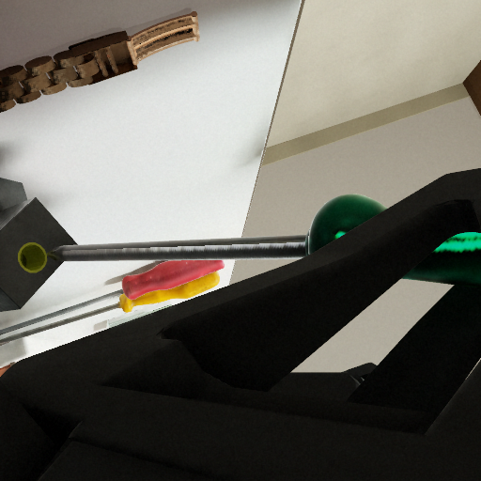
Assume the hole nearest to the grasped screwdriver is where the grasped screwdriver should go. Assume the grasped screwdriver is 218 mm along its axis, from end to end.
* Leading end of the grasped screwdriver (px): (46, 254)
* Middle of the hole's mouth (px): (32, 257)
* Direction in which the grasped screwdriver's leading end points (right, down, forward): [-0.72, 0.03, 0.69]
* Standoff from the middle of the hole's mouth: 10.6 mm
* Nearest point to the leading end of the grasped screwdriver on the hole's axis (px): (46, 254)
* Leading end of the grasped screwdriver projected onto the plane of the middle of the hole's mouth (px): (32, 257)
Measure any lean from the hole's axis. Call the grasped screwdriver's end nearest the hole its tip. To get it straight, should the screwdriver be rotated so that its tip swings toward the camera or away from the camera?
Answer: Toward the camera
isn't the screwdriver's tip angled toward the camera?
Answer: no
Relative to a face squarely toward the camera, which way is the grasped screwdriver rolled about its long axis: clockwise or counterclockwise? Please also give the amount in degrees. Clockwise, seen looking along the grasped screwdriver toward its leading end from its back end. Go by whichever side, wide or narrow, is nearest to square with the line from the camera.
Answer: Counterclockwise, 35.0°
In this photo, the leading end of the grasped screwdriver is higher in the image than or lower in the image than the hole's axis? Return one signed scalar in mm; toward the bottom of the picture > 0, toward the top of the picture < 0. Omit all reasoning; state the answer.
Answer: 0.0
